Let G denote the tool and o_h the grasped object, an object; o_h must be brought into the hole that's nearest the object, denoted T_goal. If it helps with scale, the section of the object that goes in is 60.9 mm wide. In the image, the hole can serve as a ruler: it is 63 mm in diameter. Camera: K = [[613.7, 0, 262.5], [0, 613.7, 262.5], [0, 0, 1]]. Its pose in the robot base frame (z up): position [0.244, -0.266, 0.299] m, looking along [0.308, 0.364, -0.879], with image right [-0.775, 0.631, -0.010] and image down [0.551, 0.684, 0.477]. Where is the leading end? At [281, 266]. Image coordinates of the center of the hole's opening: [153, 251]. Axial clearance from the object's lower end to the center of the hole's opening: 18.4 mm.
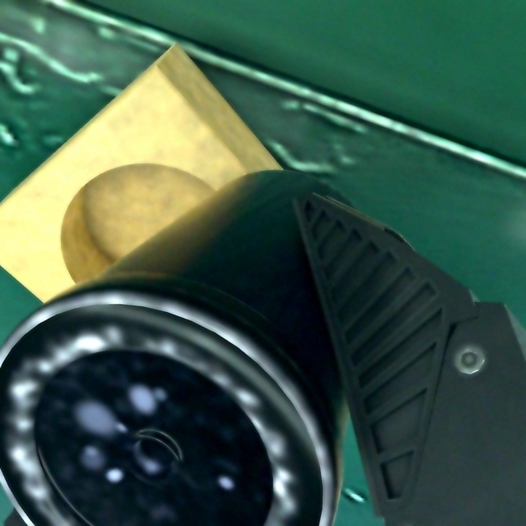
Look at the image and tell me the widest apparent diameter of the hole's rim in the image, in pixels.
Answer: 188 px
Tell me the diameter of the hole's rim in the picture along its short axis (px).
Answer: 161 px
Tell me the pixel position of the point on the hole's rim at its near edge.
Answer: [163, 164]
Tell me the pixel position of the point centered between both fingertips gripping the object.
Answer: [216, 268]
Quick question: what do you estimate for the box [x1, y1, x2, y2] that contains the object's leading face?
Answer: [189, 168, 380, 353]
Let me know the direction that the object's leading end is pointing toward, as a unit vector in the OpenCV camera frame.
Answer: [0.25, -0.34, 0.91]
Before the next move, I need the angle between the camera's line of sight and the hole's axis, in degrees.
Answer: 29 degrees
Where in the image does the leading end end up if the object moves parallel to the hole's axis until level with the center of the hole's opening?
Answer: [280, 239]
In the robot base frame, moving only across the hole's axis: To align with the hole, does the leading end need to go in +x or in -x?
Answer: +x
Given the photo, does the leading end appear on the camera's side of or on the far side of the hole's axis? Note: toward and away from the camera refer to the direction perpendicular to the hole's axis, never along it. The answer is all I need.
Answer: camera's side
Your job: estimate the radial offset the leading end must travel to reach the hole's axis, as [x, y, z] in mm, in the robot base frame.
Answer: [36.5, -23.7, 0.0]
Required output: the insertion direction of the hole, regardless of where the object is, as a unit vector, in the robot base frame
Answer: [0.00, 0.00, -1.00]
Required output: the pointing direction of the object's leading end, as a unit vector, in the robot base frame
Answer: [-0.10, 0.26, -0.96]
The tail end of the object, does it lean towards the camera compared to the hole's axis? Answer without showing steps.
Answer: yes
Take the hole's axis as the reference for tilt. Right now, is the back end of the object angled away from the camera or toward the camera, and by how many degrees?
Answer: Toward the camera, 5 degrees
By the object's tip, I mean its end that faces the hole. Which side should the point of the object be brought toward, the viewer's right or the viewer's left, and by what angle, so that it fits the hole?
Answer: The viewer's left, 15°
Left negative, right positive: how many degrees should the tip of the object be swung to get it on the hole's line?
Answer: -15°
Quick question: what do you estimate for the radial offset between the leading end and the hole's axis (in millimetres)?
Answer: 44 mm
